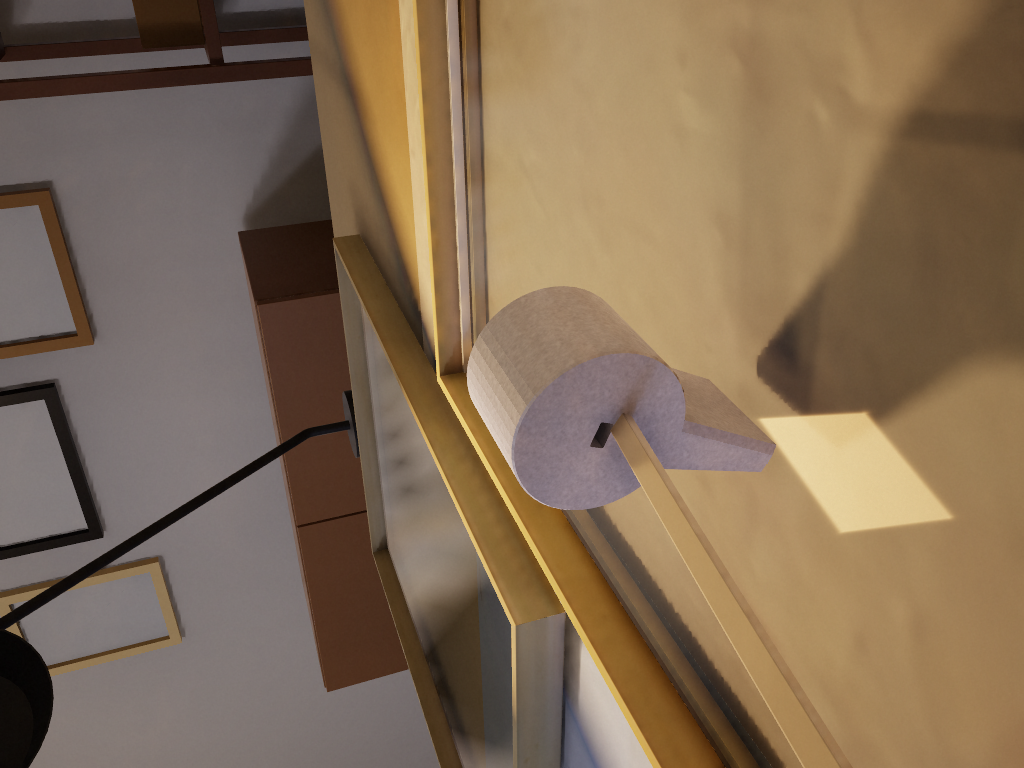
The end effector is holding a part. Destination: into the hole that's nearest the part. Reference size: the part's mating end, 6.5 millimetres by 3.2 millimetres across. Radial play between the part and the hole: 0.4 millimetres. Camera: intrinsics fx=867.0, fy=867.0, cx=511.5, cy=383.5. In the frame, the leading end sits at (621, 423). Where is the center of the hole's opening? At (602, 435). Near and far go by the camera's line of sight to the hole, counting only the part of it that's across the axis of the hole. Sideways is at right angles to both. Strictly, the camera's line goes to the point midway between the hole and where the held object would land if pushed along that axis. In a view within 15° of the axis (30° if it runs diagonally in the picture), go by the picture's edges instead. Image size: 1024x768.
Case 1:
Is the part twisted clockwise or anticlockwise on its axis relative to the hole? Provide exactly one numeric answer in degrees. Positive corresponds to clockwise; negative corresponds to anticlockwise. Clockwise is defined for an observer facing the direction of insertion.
10
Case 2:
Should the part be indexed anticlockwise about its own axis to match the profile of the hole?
yes
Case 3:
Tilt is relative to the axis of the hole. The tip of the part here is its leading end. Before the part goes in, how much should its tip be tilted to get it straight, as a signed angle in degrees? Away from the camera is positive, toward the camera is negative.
-6°
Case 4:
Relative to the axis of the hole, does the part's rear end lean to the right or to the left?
left
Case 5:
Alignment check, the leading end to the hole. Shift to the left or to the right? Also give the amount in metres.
0.005 m left
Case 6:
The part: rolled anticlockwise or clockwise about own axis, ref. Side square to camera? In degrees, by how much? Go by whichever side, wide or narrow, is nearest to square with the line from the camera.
29 deg anticlockwise
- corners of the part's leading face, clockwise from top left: (622, 412), (632, 416), (619, 435), (609, 431)
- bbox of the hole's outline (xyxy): [589, 422, 614, 448]
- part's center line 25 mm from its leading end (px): (657, 482)
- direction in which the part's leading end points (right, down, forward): [-0.22, -0.48, 0.85]
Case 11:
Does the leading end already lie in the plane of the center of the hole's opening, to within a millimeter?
yes
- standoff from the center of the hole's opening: 0.000 m
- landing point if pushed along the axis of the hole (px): (620, 422)
